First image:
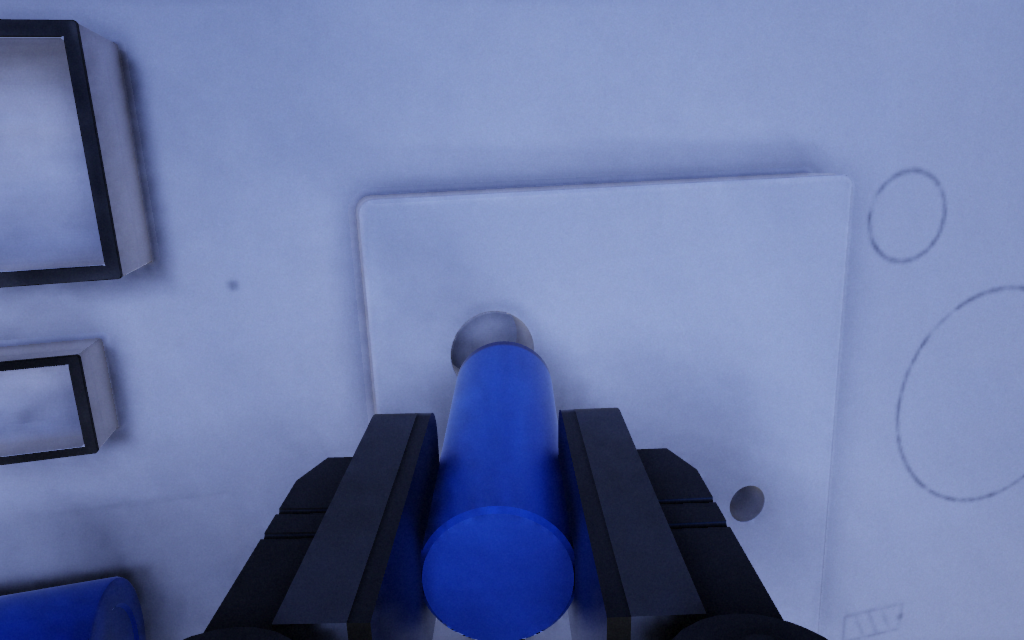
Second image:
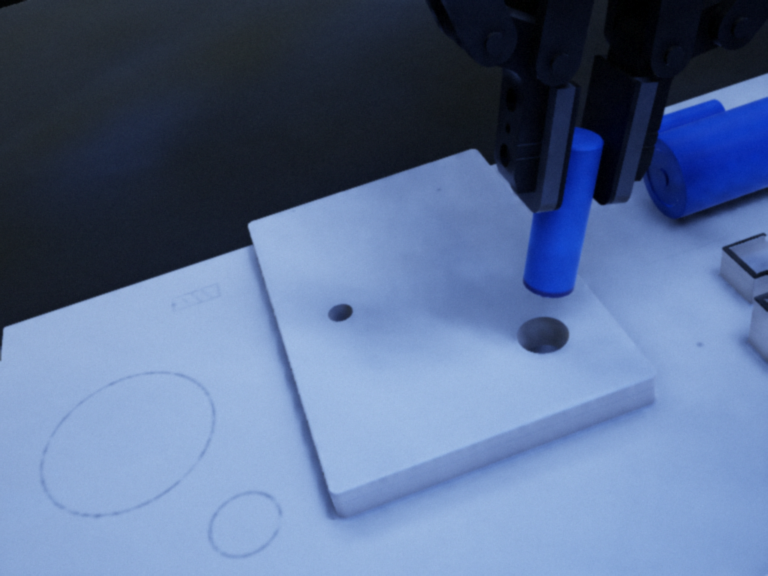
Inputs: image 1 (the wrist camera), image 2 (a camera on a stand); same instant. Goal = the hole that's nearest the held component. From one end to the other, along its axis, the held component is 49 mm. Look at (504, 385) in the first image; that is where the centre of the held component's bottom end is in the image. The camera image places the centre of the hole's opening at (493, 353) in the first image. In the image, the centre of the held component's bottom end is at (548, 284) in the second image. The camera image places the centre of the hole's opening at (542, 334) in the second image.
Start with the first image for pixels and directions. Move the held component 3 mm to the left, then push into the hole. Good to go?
Not yet. That move goes the wrong way. Swing the held component's back end 14° to the right and 4° toward the top of the picture, pivoting on its leading end. Move the held component 3 mm to the right. Then push it straight in.
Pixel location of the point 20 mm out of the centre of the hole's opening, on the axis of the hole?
(518, 383)
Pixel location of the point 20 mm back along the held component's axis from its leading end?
(502, 440)
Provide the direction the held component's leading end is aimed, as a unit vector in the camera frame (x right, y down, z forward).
[0.00, -0.29, 0.96]
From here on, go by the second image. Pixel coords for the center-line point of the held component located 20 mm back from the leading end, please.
(558, 228)
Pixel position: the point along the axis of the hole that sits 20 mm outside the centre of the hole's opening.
(539, 289)
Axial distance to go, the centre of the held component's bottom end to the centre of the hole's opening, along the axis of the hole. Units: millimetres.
21 mm
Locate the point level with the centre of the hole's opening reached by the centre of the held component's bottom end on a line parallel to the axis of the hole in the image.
(551, 332)
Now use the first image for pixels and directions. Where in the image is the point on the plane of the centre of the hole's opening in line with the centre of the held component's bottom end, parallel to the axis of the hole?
(478, 352)
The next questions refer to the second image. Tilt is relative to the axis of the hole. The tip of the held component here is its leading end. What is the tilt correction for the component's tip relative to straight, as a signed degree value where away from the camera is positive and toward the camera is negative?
+9°
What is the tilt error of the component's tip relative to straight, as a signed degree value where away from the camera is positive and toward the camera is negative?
-9°
